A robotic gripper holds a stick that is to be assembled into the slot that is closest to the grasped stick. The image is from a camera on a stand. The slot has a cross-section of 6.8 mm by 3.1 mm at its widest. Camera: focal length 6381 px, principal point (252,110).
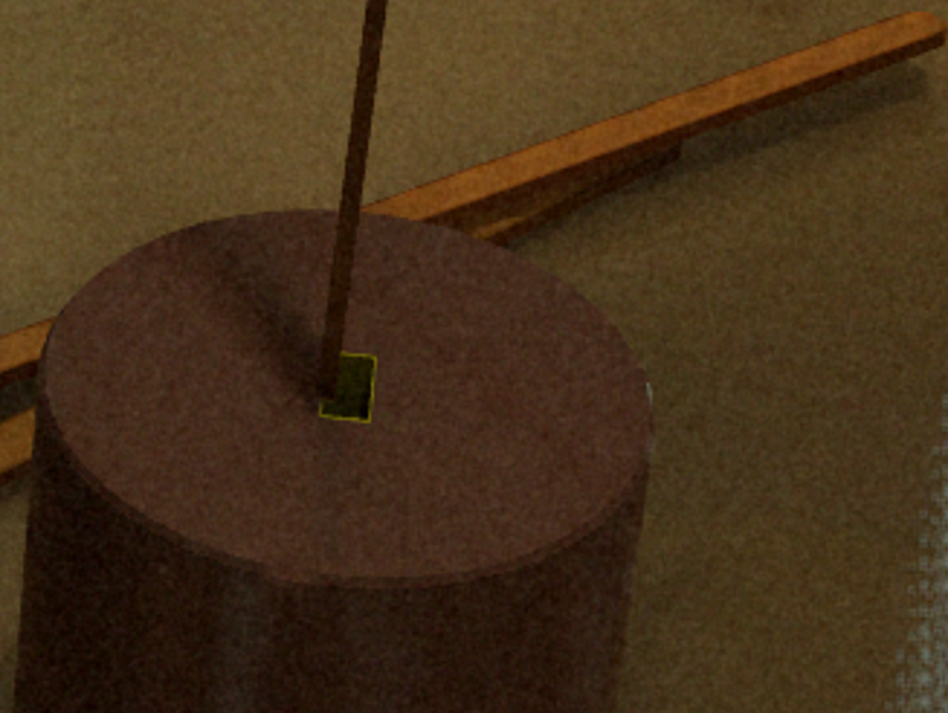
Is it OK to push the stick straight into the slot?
Not yet. Tilt the stick's rear end 2° closer to the camera, pivoting on its bottom. Move the stick 1 mm right and 1 mm farther from the camera. Then slide it straight in.
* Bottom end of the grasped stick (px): (325,392)
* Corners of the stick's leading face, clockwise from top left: (318,371), (338,373), (333,413), (313,410)
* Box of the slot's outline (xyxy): [321, 353, 374, 419]
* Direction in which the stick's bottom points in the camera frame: [-0.10, 0.84, 0.53]
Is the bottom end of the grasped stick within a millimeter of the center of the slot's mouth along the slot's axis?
Yes
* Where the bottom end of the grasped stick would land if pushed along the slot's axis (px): (325,395)
